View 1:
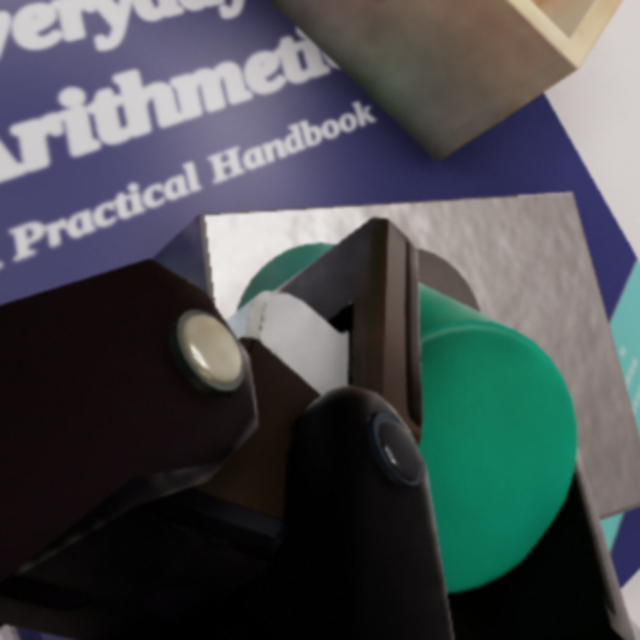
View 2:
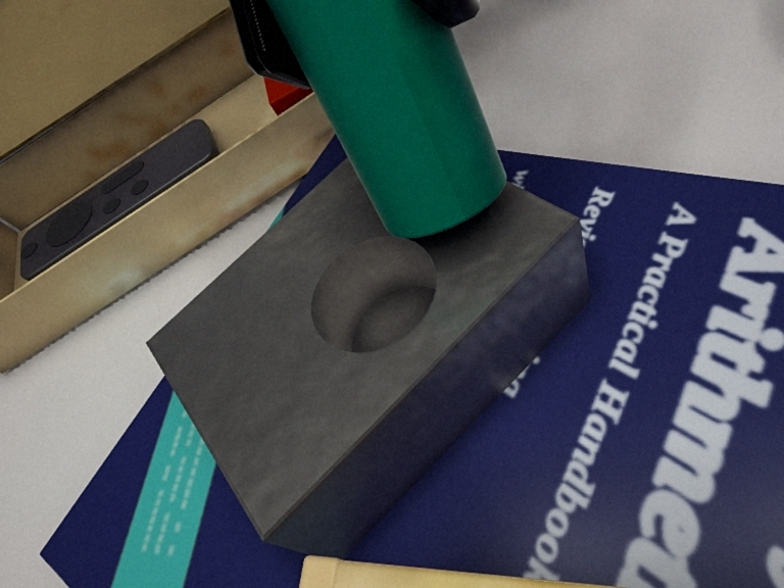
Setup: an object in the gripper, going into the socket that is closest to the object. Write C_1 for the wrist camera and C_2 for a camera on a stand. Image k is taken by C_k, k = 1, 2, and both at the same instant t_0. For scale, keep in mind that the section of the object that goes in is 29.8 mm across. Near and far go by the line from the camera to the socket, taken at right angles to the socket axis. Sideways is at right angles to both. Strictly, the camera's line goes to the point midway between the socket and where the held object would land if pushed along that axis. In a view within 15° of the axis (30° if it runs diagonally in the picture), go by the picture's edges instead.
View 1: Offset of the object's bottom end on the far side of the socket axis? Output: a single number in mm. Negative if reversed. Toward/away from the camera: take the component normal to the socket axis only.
-24.9
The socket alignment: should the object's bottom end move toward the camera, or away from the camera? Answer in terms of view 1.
away
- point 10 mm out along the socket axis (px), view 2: [354, 267]
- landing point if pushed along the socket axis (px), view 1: [299, 331]
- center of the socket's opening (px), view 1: [417, 326]
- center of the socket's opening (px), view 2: [371, 290]
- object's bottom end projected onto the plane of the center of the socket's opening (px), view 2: [453, 221]
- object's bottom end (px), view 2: [445, 202]
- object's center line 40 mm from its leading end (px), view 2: [367, 27]
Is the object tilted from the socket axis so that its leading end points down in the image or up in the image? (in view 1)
up
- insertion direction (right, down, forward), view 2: [0.36, 0.51, 0.78]
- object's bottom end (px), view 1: [315, 325]
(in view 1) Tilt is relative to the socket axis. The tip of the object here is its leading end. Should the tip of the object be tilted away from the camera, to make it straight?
No
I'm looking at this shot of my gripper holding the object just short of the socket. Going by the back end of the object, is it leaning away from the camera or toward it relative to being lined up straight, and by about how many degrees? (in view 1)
Toward the camera, 14°
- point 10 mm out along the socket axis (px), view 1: [444, 317]
